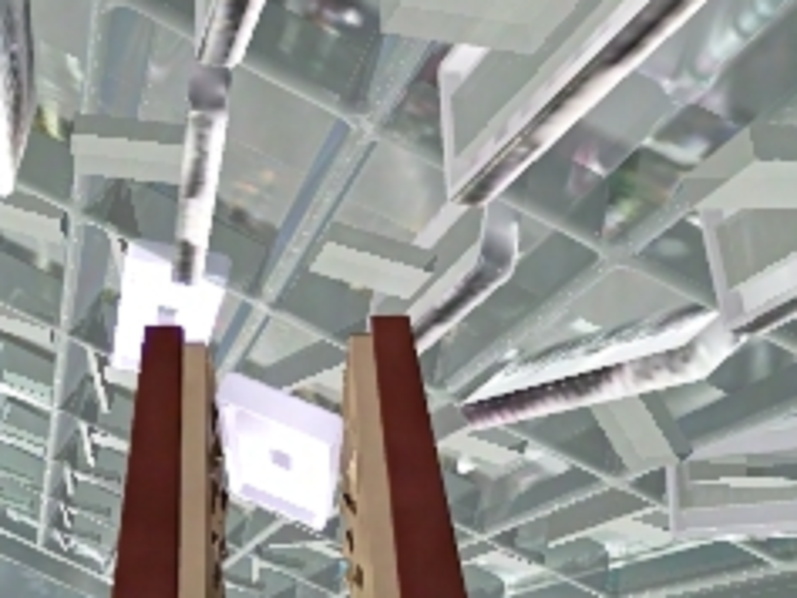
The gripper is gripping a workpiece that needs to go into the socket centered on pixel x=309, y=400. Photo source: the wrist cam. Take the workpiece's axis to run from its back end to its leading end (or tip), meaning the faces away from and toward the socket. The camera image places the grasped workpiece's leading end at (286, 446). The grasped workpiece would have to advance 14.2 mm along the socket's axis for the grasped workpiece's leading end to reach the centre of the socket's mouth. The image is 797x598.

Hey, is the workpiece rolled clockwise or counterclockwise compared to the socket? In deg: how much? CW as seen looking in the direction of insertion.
12.3 deg counterclockwise

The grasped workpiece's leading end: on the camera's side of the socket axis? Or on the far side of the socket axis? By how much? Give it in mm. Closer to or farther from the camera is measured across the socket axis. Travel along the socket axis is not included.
24.6 mm to the camera's side

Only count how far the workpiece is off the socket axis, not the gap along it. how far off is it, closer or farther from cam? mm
closer, 24.6 mm

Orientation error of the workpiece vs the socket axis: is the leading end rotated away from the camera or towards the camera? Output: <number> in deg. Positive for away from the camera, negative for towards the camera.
-1.8

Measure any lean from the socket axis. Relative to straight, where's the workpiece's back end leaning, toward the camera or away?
It's leaning away from the camera.

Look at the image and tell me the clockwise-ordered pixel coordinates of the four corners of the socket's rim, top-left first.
(267, 313), (432, 395), (342, 467), (212, 404)

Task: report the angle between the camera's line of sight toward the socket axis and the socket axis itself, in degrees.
71.1

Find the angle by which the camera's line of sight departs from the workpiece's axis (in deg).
75.3

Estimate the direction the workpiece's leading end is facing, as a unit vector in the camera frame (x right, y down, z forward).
[0.38, -0.84, 0.38]

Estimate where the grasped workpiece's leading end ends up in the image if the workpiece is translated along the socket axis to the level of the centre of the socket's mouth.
(338, 333)

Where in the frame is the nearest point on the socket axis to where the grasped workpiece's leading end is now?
(265, 498)
